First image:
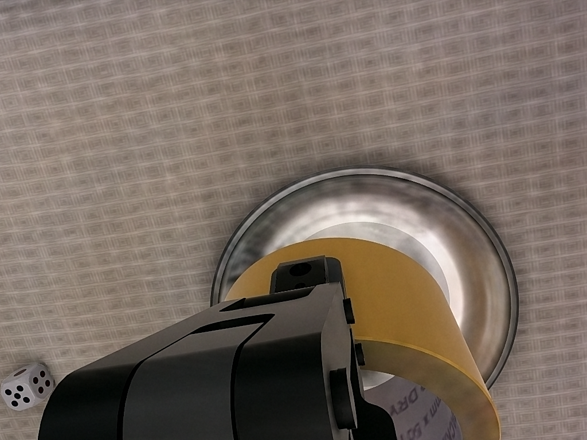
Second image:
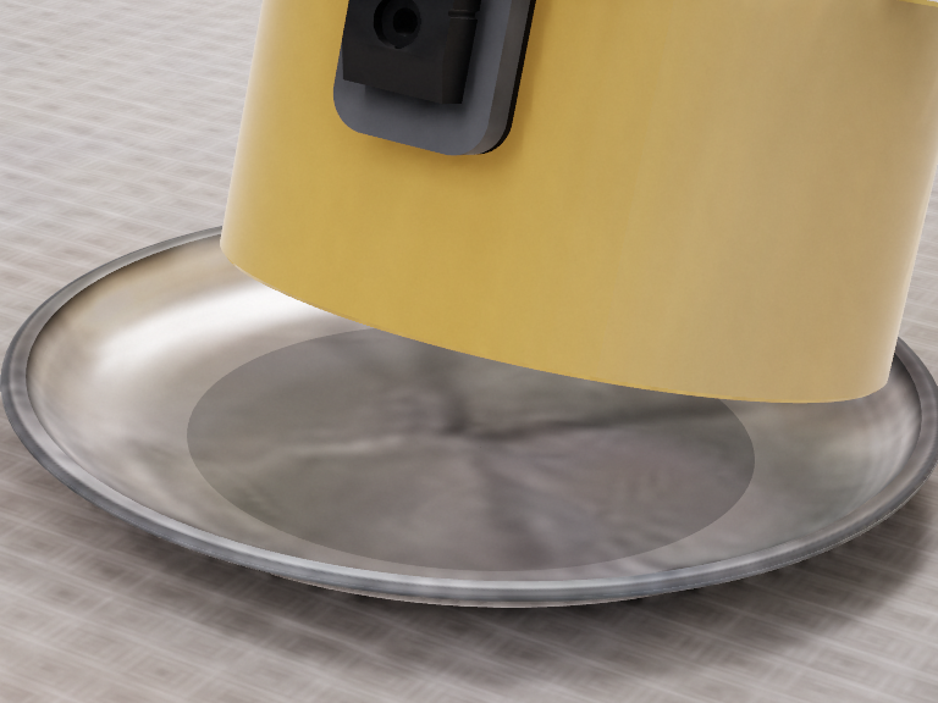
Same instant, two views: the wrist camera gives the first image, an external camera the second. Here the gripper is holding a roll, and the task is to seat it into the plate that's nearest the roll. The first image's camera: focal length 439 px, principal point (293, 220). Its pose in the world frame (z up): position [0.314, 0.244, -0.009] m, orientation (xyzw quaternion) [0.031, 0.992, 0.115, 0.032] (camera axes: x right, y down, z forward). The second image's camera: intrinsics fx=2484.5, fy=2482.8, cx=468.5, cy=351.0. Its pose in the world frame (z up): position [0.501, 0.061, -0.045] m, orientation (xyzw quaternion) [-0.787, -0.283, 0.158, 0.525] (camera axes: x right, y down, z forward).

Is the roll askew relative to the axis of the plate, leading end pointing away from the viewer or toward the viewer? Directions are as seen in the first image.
toward
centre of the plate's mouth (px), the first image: (361, 319)
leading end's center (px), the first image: (333, 334)
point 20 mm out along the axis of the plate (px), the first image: (365, 340)
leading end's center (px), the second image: (552, 307)
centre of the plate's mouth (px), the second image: (475, 365)
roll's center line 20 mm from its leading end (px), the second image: (580, 171)
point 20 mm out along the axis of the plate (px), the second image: (482, 239)
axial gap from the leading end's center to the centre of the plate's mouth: 1.31 cm
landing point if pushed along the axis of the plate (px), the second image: (547, 389)
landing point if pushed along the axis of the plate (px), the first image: (332, 320)
